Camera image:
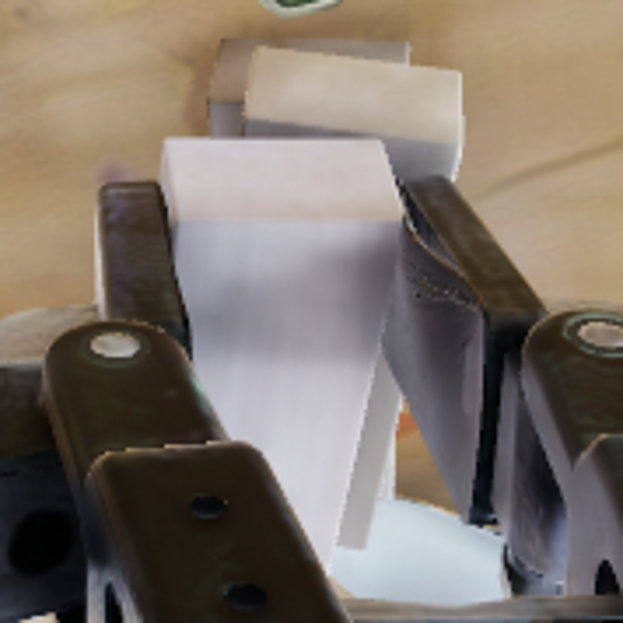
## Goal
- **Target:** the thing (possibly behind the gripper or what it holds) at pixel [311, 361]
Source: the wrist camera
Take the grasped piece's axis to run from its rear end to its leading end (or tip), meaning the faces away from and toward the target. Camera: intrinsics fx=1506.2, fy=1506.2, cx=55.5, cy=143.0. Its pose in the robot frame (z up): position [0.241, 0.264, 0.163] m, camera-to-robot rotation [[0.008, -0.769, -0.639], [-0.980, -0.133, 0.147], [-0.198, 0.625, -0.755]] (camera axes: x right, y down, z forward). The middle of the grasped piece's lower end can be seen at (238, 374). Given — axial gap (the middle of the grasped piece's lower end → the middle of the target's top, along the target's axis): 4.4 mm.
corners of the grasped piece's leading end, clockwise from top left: (162, 135), (382, 136), (297, 560), (124, 561)
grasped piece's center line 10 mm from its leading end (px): (248, 435)
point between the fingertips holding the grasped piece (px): (265, 258)
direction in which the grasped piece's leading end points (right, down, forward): [-0.03, -0.61, 0.79]
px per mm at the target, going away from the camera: 5.4
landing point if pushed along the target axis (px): (241, 348)
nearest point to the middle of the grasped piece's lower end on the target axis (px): (309, 387)

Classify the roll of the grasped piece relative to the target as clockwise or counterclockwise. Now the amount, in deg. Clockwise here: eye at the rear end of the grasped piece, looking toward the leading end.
1° clockwise

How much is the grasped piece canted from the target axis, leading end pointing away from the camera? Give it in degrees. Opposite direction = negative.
2

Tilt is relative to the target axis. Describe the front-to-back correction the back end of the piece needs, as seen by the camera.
Leaning away from the camera

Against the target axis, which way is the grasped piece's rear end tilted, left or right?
right

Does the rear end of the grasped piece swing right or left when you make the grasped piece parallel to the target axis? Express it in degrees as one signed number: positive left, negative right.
13

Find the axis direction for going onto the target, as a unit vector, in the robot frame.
[0.00, 0.00, -1.00]

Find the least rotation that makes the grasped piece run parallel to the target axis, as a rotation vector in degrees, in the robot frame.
[-13, -2, 0]

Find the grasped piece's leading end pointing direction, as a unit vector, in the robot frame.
[-0.03, 0.23, -0.97]
